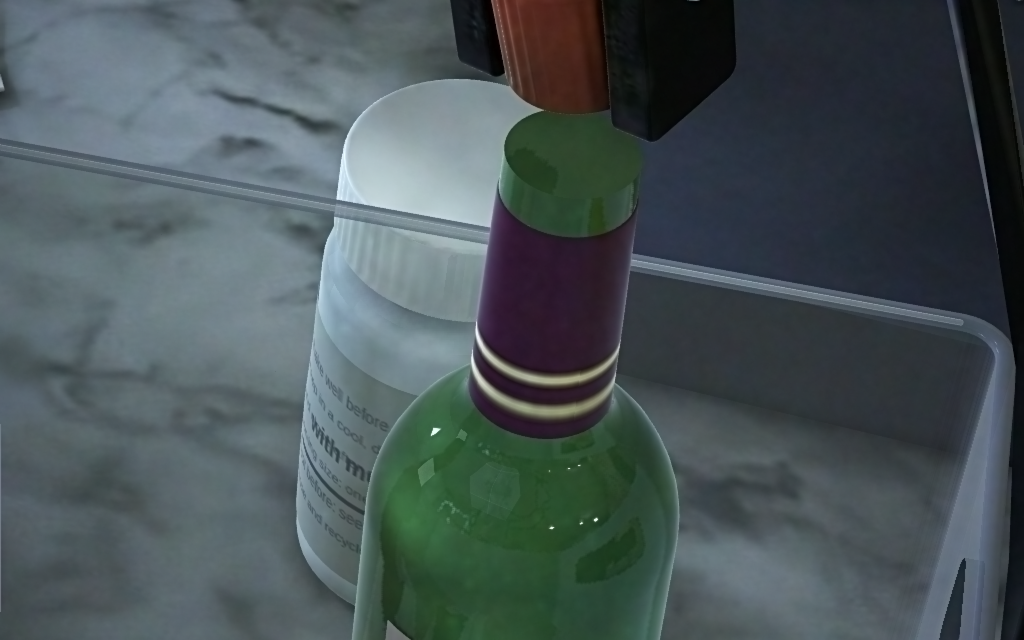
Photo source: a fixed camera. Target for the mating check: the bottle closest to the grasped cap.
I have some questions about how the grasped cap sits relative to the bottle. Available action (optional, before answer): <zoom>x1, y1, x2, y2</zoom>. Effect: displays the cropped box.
<zoom>470, 0, 790, 320</zoom>
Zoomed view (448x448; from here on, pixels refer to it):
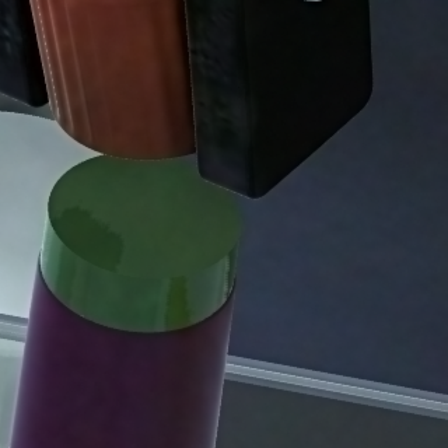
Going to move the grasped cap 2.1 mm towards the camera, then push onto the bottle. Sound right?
No. That move goes the wrong way. Tilt the grasped cap's top 13 deg right and 3 deg away from the camera, pivoting on its bottom. Shift the grasped cap 2.1 mm away from the camera. Then slide it straight on.
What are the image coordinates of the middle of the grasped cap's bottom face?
[164, 83]
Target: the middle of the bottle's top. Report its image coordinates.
[144, 213]
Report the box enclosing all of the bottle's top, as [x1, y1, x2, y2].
[48, 150, 241, 278]
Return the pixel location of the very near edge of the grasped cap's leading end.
[154, 162]
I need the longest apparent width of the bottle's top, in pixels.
195 px
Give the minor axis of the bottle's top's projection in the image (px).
126 px
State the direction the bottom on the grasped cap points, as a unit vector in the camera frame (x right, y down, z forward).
[0.14, 0.70, 0.70]
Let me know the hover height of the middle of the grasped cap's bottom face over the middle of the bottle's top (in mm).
19.5 mm
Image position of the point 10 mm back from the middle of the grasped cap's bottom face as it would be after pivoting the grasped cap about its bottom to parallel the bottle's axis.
[175, 7]
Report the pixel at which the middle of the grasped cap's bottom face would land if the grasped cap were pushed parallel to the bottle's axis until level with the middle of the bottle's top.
[143, 226]
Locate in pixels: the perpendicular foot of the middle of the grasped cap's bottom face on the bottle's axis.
[165, 70]
